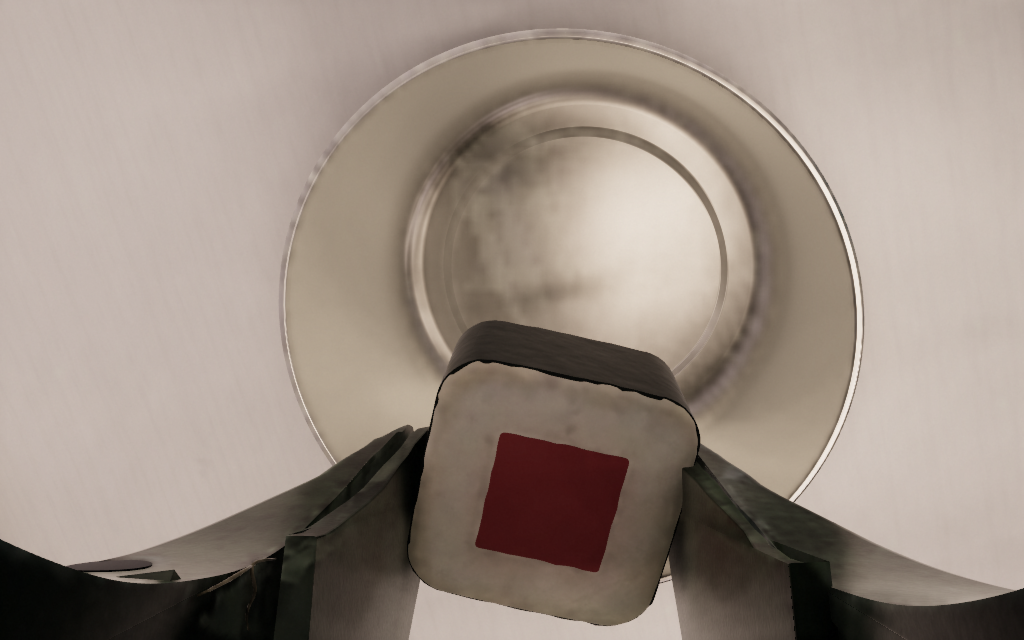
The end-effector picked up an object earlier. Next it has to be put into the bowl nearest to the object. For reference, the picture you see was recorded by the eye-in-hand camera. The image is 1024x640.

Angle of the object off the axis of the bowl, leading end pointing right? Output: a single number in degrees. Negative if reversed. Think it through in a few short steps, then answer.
Leading end at (548, 437)
20 mm back along its center line: (549, 486)
If it were straight, that would be at (532, 487)
The difference has a component of 15.2 px right
At about 6.06 px/mm, that's 15.2 / 6.06 = 2.5 mm
Its tail end leans asin(2.5 / 20) = 7° that way, so its leading end points left
Answer: -7

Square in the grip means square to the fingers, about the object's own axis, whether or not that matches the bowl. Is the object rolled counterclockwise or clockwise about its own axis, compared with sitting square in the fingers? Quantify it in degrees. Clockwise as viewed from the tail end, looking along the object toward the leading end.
13° clockwise

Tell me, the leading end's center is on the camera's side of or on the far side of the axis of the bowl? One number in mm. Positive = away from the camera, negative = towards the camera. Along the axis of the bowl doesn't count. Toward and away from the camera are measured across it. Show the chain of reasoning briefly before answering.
Leading end at (548, 437), bowl at (551, 340)
Gap along the axis ≈ 8.4 mm
Pushed straight in, it lands at (554, 419)
Its miss has a component of 72.5 px away from the camera
Scale that way ≈ 4.69 px/mm
Offset = 72.5 / 4.69 = 15.5 mm
Answer: 15.5

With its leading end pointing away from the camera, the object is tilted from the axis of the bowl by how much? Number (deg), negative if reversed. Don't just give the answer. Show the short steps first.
Leading end at (548, 437)
20 mm back along its center line: (549, 486)
If it were straight, that would be at (532, 487)
The difference has a component of 6.6 px towards the camera
At about 5.34 px/mm, that's 6.6 / 5.34 = 1.2 mm
Its tail end leans asin(1.2 / 20) = 3° that way, so its leading end points away from the camera
Answer: 3
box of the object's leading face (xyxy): [420, 308, 686, 555]
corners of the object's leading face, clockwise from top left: (461, 308), (686, 357), (629, 555), (420, 511)
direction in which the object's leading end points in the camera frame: [0.05, -0.26, 0.96]
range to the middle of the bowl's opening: 15.1 cm
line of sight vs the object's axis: 24°
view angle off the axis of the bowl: 19°
